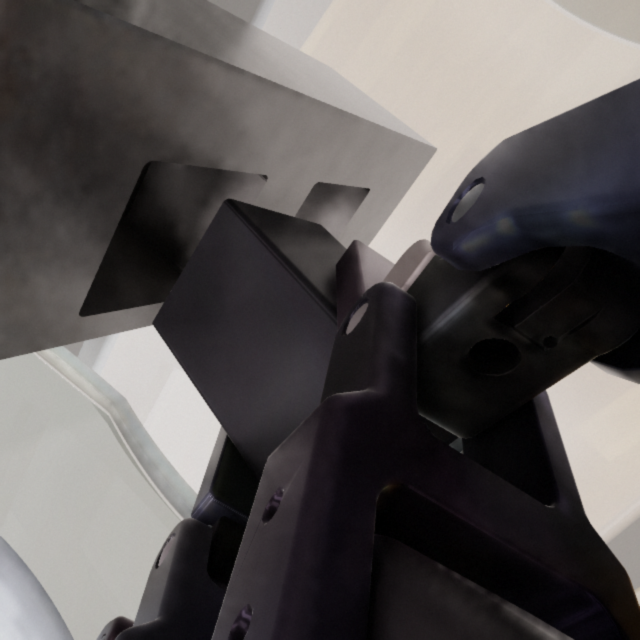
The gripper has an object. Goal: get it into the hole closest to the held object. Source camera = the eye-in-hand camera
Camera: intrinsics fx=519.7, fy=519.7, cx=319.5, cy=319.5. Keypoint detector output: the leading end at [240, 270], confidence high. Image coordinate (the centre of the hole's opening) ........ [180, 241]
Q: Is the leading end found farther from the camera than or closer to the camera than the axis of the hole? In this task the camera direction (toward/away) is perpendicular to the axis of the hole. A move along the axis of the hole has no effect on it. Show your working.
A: Leading end at [240, 270], hole at [180, 241]
Gap along the axis ≈ 9.9 mm
Pushed straight in, it lands at [213, 243]
Its miss has a component of 24.2 px farther from the camera
Scale that way ≈ 2.31 px/mm
Offset = 24.2 / 2.31 = 10.5 mm
Answer: Farther

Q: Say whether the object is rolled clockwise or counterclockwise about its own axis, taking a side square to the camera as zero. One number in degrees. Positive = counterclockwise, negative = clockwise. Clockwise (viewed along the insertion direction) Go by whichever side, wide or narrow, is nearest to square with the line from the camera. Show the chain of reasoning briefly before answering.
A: Across its leading end, its midline runs from [206, 323] to [278, 210]
Square to the camera, that would run from [184, 317] to [295, 223]
So it's rolled about 28° counterclockwise
Answer: 28

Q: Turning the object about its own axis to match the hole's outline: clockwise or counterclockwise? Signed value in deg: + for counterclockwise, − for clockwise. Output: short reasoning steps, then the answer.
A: Across its leading end, its midline runs from [206, 323] to [278, 210]
Matched to the hole, that would run from [209, 323] to [274, 209]
So it's rolled about 4° clockwise
Answer: 4

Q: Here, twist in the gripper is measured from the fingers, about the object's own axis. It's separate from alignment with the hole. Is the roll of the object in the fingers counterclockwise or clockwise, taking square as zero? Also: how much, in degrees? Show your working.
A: Across its leading end, its midline runs from [206, 323] to [278, 210]
Square in the fingers, that would run from [204, 323] to [279, 211]
So it's rolled about 1° counterclockwise
Answer: 1° counterclockwise

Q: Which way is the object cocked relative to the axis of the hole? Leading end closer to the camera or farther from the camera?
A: Farther

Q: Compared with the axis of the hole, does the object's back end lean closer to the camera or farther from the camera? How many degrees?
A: 10° closer

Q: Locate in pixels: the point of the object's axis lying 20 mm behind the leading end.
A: [290, 328]

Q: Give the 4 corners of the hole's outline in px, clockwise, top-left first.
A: [146, 159], [270, 175], [201, 295], [76, 318]

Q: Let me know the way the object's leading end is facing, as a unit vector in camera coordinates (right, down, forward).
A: [-0.61, -0.67, 0.43]

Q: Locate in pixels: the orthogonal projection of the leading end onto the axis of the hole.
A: [209, 271]
